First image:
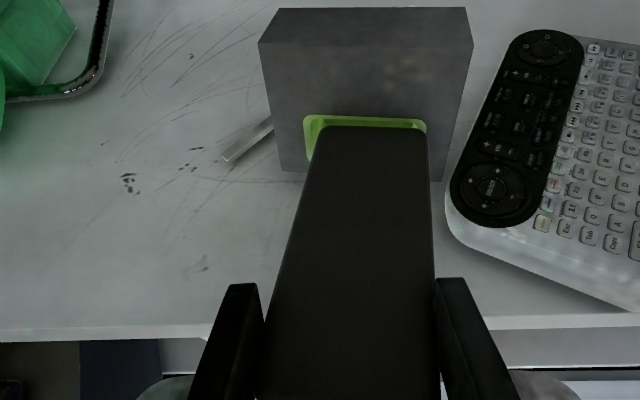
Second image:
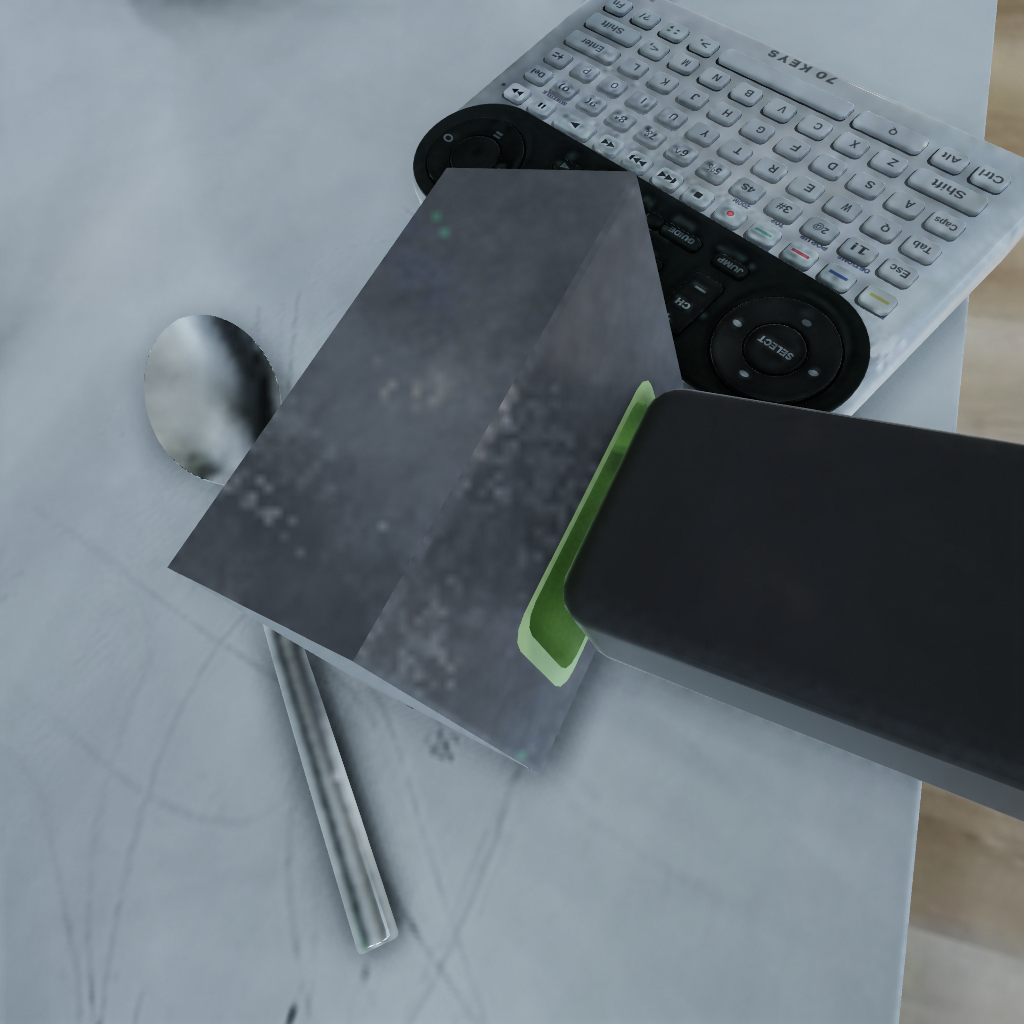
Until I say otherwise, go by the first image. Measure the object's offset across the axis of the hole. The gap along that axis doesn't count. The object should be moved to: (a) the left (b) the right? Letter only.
a
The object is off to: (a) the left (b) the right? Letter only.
b
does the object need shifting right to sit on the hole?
no
